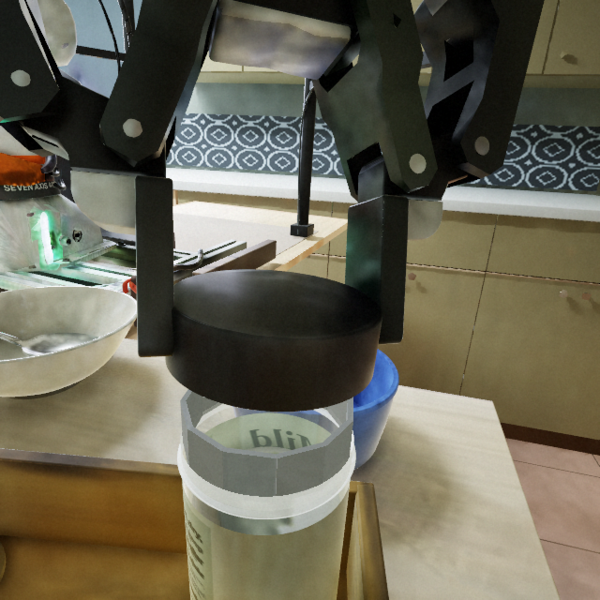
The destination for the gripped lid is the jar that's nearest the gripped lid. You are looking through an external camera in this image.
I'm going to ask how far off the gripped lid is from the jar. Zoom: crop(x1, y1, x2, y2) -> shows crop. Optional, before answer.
crop(110, 230, 450, 570)
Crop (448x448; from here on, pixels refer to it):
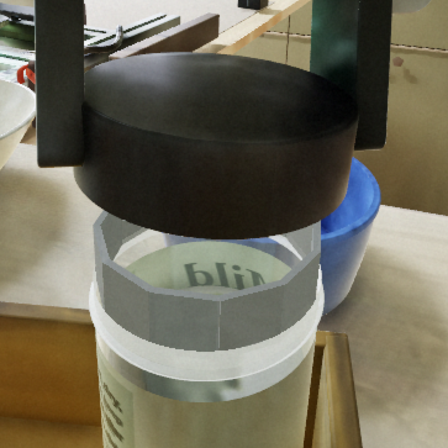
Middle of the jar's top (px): (210, 220)
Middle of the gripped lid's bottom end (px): (213, 163)
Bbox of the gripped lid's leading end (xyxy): [73, 115, 346, 241]
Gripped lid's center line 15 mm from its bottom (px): (219, 90)
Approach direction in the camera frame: [-0.05, 0.94, 0.34]
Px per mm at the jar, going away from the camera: 2.8
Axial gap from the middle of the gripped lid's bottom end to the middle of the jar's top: 12.6 mm
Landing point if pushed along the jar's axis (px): (211, 220)
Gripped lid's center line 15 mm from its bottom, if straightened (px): (215, 91)
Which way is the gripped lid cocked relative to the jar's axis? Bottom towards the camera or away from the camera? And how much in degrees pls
Towards, 2 deg
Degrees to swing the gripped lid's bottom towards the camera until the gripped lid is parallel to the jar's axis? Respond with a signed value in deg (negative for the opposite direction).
-2
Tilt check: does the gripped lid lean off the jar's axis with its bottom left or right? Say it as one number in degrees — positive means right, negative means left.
-3
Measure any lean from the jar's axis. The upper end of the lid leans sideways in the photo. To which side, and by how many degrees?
Right, 3°
